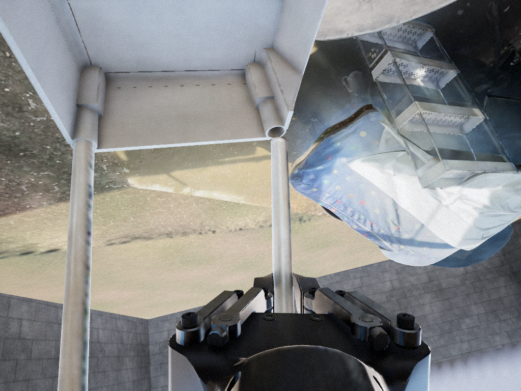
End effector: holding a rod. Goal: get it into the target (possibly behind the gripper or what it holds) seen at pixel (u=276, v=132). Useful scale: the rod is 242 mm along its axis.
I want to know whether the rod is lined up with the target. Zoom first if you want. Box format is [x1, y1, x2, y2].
[230, 100, 330, 200]
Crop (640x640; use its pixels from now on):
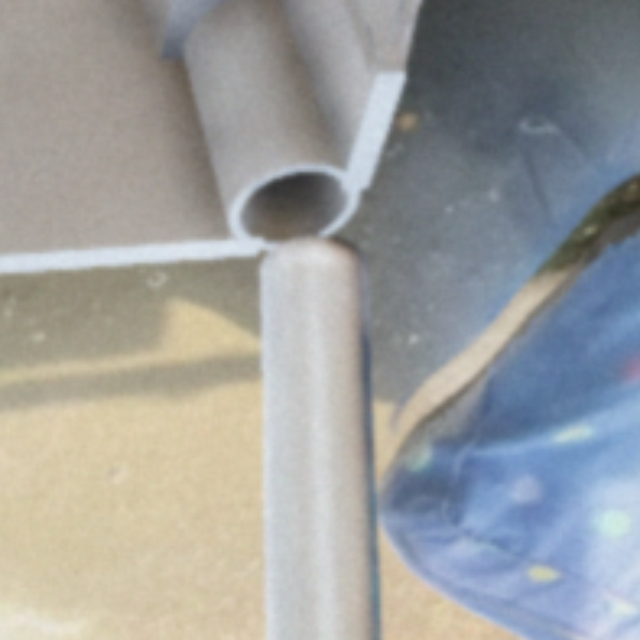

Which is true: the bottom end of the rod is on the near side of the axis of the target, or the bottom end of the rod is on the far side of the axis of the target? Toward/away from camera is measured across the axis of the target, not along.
far side

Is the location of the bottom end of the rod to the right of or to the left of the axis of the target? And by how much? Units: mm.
right, 0.5 mm

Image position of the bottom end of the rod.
(314, 265)

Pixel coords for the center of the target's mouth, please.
(294, 208)

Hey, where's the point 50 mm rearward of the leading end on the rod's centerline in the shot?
(323, 598)

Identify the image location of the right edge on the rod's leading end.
(366, 259)

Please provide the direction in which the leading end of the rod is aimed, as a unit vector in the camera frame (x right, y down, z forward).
[0.00, -0.90, 0.43]

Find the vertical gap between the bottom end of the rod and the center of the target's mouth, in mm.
8.6 mm

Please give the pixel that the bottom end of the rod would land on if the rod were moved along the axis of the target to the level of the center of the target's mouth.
(300, 215)

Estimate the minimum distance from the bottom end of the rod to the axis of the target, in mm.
1.9 mm
